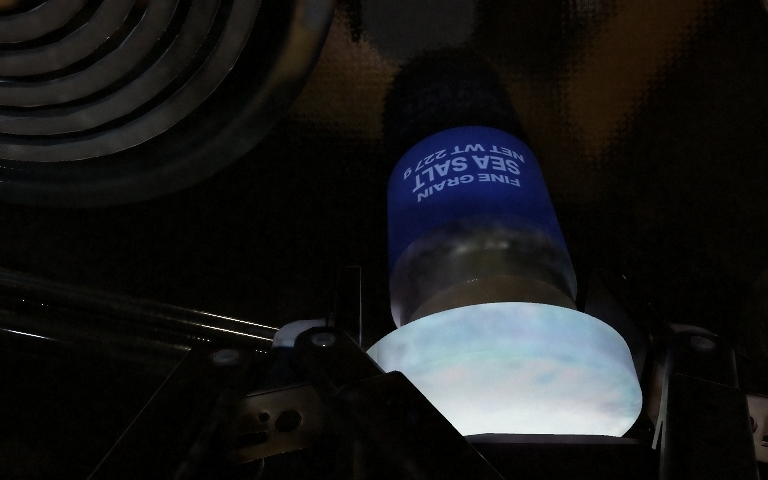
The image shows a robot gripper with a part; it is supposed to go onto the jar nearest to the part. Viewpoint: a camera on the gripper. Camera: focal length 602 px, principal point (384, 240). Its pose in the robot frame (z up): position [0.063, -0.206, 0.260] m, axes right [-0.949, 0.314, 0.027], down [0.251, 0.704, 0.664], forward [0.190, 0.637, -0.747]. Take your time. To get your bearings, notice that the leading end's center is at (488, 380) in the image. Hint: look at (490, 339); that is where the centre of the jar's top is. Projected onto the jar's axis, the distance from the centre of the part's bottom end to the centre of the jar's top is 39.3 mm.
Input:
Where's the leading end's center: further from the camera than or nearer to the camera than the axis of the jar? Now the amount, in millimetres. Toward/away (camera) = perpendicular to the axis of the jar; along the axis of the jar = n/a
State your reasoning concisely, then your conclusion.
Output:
Leading end at (488, 380), jar at (490, 339)
Gap along the axis ≈ 39.3 mm
Pushed straight on, it lands at (467, 267)
Its miss has a component of 75.1 px nearer to the camera
Scale that way ≈ 2.16 px/mm
Offset = 75.1 / 2.16 = 34.8 mm
So: nearer, 34.8 mm
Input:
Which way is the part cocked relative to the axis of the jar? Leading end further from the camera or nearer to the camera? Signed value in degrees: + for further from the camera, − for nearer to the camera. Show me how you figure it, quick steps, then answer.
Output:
Leading end at (488, 380)
10 mm back along its center line: (494, 420)
If it were straight, that would be at (495, 417)
The difference has a component of 2.7 px further from the camera
At about 2.36 px/mm, that's 2.7 / 2.36 = 1.1 mm
Its tail end leans asin(1.1 / 10) = 6° that way, so its leading end points nearer to the camera
So: -6
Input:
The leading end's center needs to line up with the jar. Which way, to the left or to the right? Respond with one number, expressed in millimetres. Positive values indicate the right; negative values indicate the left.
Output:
2.8
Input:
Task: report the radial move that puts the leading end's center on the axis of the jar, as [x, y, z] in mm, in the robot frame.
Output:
[0.3, 34.9, 0.0]
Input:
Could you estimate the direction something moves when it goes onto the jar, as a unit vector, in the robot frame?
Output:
[0.00, 0.00, -1.00]
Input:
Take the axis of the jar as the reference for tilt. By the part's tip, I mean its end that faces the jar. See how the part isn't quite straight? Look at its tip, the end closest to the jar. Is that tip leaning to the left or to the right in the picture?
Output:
Right
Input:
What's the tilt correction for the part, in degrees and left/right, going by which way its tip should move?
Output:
2° left
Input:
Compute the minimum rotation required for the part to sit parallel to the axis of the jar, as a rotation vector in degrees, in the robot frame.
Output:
[6, -3, 0]
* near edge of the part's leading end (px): (471, 303)
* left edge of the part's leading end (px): (356, 397)
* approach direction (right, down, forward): [-0.03, -0.66, 0.75]
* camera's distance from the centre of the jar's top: 20.2 cm
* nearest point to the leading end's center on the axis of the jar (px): (512, 450)
